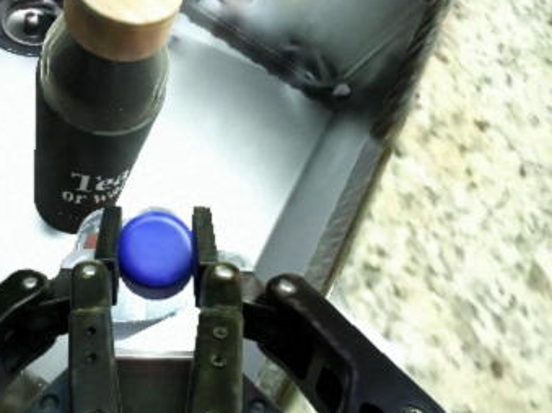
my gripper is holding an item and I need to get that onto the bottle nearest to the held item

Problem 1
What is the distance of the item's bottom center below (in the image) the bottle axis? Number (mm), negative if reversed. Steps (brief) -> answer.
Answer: Bottom at x=155, y=262, bottle at x=159, y=232
Gap along the axis ≈ 5.9 mm
Pushed straight on, it lands at x=152, y=266
Its miss has a component of 34.2 px toward the bottom of the picture
Scale that way ≈ 2.24 px/mm
Offset = 34.2 / 2.24 = 15.3 mm
Final answer: 15.3
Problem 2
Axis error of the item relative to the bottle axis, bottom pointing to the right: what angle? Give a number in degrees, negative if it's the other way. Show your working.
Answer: Bottom at x=155, y=262
20 mm back along its center line: x=155, y=248
If it were straight, that would be at x=169, y=249
The difference has a component of 12.7 px to the left
At about 2.6 px/mm, that's 12.7 / 2.6 = 4.9 mm
Its upper end leans asin(4.9 / 20) = 14° that way, so its bottom points to the right
Final answer: 14
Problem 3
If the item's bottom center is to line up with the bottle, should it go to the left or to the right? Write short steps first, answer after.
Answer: Bottom at x=155, y=262, bottle at x=159, y=232
Gap along the axis ≈ 5.9 mm
Pushed straight on, it lands at x=152, y=266
Its miss has a component of 7.8 px to the left
Scale that way ≈ 2.26 px/mm
Offset = 7.8 / 2.26 = 3.5 mm
Final answer: Right
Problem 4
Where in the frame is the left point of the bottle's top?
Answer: x=130, y=230
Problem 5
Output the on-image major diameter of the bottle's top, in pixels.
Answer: 58
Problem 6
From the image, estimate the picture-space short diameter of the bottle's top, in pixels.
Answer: 53
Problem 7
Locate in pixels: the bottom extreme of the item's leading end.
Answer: x=156, y=300
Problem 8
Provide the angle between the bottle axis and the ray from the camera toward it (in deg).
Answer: 23
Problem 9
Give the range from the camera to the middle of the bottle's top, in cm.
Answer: 20.5 cm
